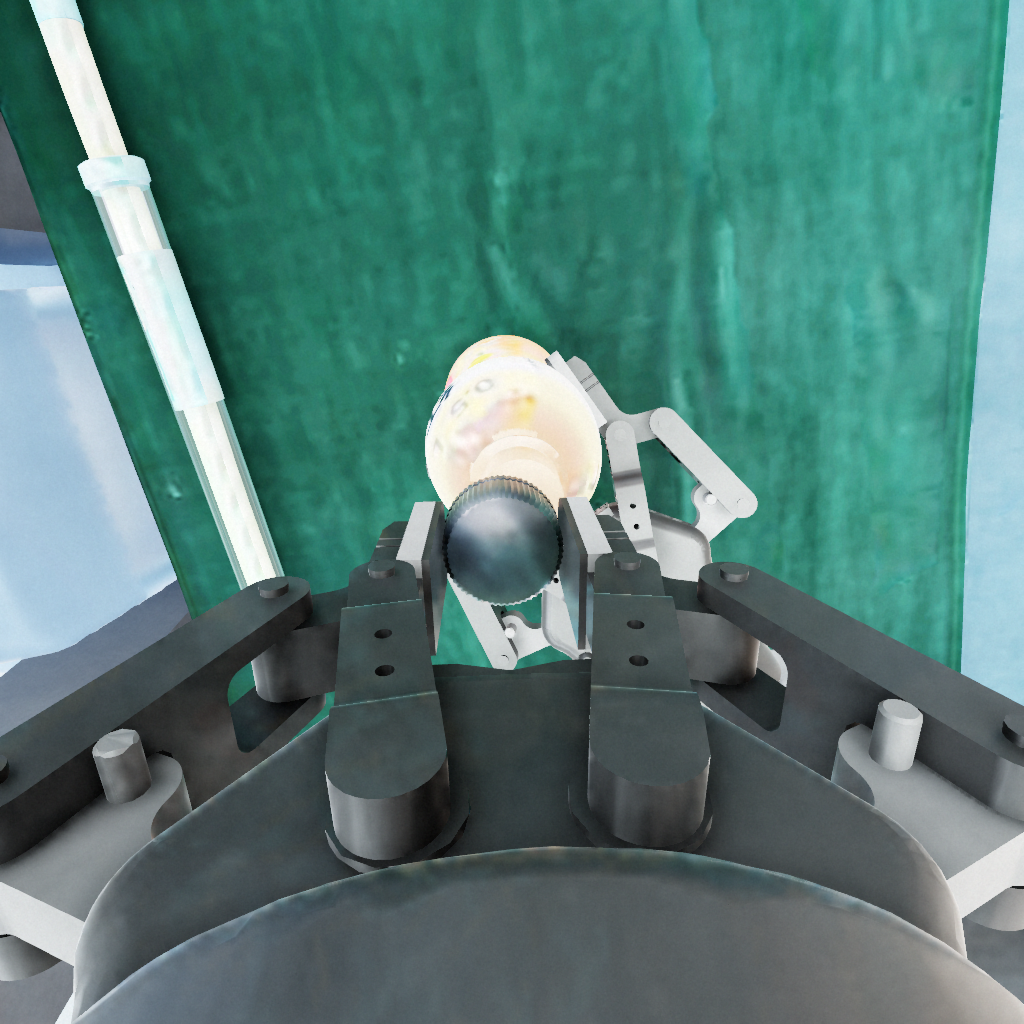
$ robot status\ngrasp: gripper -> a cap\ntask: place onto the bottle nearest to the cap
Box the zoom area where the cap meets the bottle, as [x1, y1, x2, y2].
[420, 370, 620, 570]
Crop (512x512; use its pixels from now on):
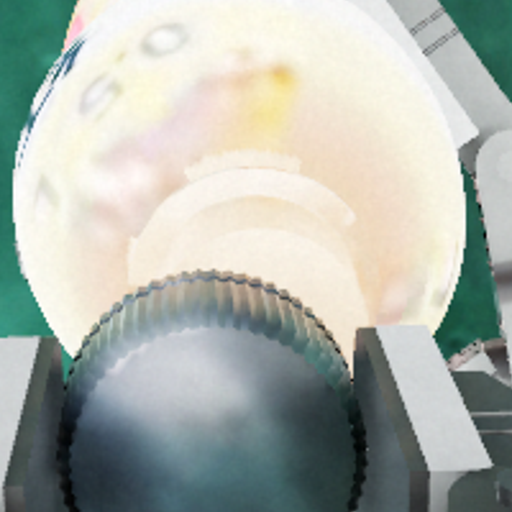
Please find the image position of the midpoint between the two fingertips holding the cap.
(210, 449)
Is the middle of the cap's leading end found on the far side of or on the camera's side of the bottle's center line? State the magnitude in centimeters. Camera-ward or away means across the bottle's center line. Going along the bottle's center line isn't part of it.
0.14 cm to the far side
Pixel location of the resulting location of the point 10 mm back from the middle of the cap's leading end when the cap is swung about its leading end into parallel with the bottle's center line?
(211, 449)
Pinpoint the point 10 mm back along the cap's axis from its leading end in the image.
(211, 442)
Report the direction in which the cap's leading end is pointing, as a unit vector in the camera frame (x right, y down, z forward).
[-0.04, -0.27, 0.96]
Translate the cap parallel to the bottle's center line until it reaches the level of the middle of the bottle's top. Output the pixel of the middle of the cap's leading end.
(205, 352)
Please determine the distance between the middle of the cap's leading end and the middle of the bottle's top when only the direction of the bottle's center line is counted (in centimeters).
1.83
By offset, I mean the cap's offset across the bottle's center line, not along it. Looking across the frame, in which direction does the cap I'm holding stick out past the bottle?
To the left.
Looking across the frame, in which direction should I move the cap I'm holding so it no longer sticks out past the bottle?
To the right.
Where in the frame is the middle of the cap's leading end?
(209, 411)
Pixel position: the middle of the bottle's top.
(260, 335)
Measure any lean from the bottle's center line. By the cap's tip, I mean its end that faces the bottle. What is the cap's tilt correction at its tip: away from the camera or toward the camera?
The tip needs 4° toward the camera.
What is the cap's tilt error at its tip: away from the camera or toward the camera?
The tip is off by 4° away from the camera.
